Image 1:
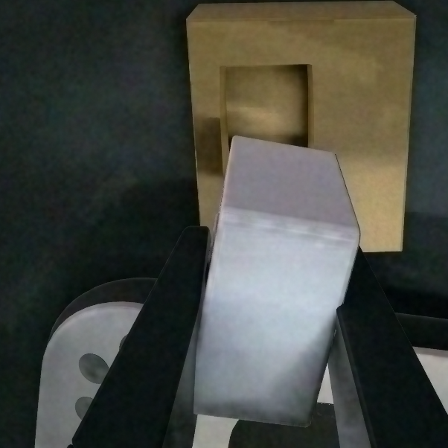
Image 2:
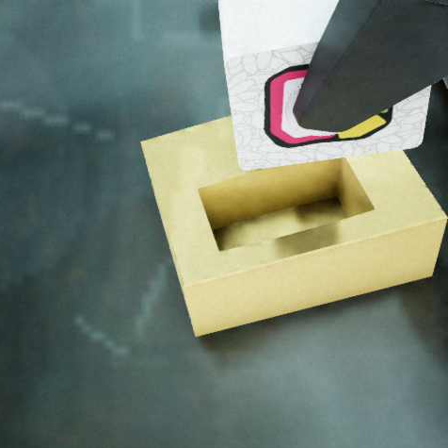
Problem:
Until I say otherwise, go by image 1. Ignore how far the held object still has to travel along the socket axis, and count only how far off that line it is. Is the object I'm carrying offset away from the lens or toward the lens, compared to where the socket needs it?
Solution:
It's offset away from the lens.
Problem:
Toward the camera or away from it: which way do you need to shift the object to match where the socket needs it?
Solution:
Toward
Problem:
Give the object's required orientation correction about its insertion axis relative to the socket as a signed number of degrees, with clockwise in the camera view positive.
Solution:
-12°
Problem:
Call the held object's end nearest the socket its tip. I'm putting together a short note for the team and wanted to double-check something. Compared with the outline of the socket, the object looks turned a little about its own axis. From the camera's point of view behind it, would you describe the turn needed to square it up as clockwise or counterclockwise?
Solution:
Counterclockwise
